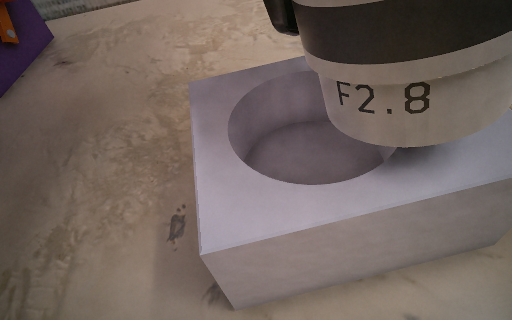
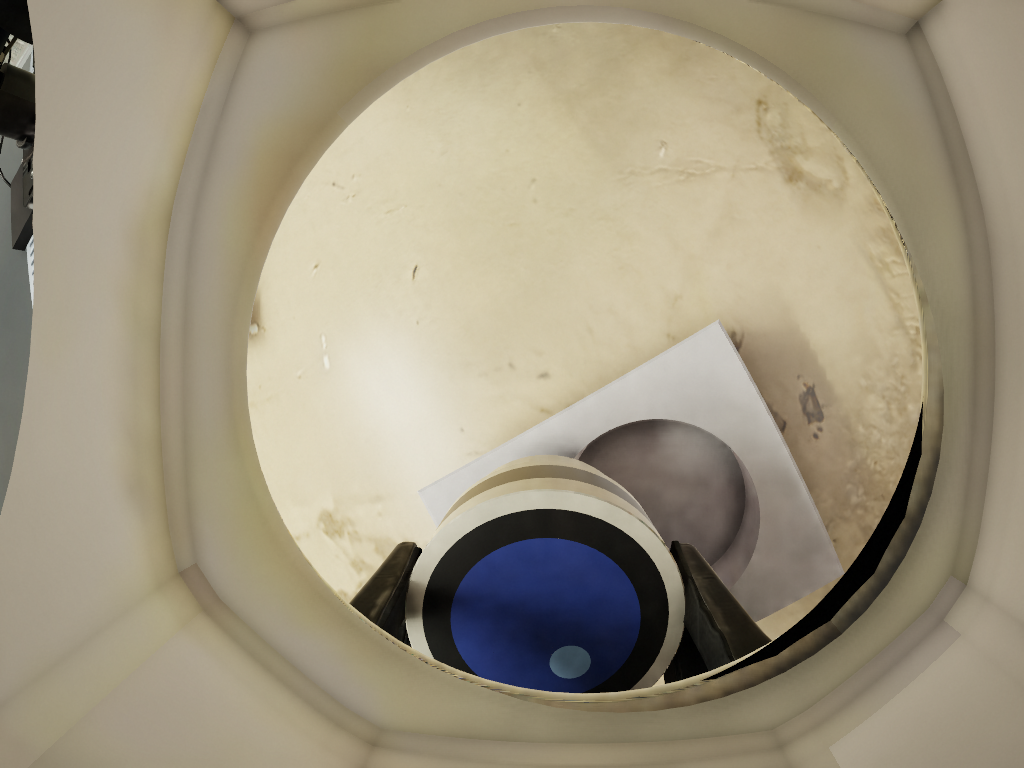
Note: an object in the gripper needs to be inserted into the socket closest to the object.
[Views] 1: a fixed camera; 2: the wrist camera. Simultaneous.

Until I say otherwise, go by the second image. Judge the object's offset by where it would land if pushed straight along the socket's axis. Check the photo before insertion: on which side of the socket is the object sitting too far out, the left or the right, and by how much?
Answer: The left, 26 mm
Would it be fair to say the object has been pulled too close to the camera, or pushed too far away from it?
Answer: pushed
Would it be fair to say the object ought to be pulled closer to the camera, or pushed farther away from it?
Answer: pulled
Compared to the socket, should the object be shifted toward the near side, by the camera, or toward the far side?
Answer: Toward the near side, 13 mm.
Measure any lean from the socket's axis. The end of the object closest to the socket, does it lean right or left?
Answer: It leans left.
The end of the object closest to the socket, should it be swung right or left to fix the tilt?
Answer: It should be swung right.
